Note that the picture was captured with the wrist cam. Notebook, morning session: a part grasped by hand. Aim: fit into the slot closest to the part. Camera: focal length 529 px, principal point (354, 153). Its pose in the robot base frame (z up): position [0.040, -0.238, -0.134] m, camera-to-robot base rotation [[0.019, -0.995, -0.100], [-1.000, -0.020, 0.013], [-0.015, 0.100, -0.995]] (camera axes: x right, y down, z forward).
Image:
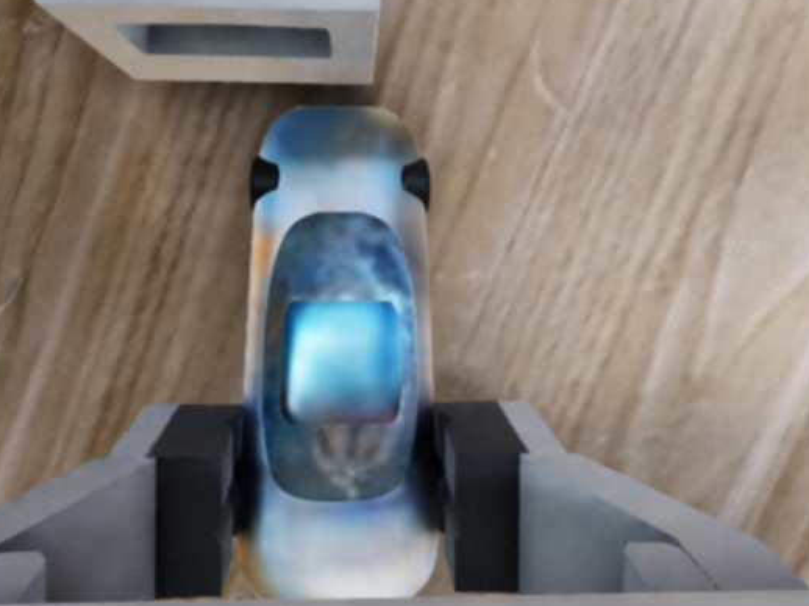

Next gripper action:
Tilt the part's rear end 7° further from the camera, pivoting on its leading end. Twist it 3° anticlockwise, as seen from its rear end. Move the part 0.020 m to the left and 0.015 m nearer to the camera. Then guide it straight in.
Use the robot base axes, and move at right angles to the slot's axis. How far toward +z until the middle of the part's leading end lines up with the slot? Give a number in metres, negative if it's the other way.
+0.017
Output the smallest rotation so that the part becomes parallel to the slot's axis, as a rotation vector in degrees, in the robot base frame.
[0, -7, -1]
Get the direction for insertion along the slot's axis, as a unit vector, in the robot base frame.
[0.96, 0.00, -0.28]
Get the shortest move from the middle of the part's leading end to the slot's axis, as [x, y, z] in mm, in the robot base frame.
[4.8, 17.6, 16.7]
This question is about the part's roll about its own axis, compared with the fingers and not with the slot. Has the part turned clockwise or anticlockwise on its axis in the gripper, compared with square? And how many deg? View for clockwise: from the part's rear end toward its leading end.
clockwise, 2°
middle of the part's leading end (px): (340, 107)
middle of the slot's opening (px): (228, 41)
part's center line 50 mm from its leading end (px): (338, 391)
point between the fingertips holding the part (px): (339, 443)
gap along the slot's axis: 0.006 m
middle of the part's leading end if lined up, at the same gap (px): (226, 75)
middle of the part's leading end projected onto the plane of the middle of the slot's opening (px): (341, 77)
